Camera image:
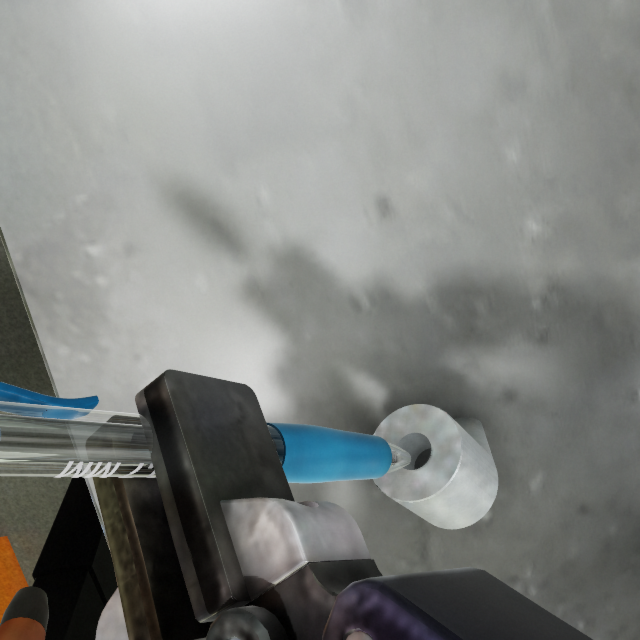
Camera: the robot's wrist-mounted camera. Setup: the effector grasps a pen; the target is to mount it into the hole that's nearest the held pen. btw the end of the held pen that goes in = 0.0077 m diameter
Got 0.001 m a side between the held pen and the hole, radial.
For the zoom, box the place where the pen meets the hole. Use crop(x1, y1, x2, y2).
crop(320, 360, 460, 500)
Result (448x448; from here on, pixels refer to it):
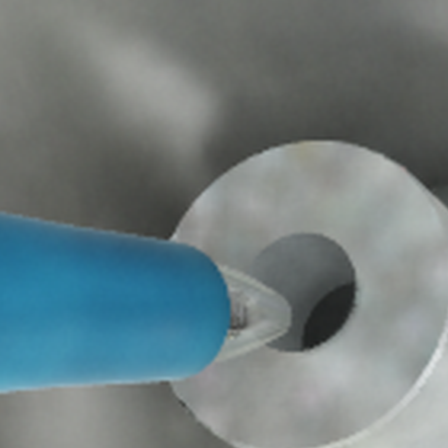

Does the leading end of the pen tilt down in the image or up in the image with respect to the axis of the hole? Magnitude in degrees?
15° up

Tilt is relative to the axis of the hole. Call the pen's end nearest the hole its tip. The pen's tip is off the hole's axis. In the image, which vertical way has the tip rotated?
Up

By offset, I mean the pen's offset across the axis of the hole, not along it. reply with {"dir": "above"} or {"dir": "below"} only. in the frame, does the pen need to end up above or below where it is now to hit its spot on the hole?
{"dir": "above"}

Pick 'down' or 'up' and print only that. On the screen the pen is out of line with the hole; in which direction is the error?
down

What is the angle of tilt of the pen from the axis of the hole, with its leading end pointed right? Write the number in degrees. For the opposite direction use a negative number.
+8

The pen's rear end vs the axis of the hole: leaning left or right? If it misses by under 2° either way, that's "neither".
Left

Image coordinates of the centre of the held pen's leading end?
(272, 315)

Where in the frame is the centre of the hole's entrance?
(298, 291)

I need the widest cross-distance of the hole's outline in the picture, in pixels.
125

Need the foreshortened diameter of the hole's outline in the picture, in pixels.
110

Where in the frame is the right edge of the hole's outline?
(356, 281)

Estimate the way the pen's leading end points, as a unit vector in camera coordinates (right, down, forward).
[0.59, 0.17, 0.79]

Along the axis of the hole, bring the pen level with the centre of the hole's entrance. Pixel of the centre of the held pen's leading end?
(282, 323)
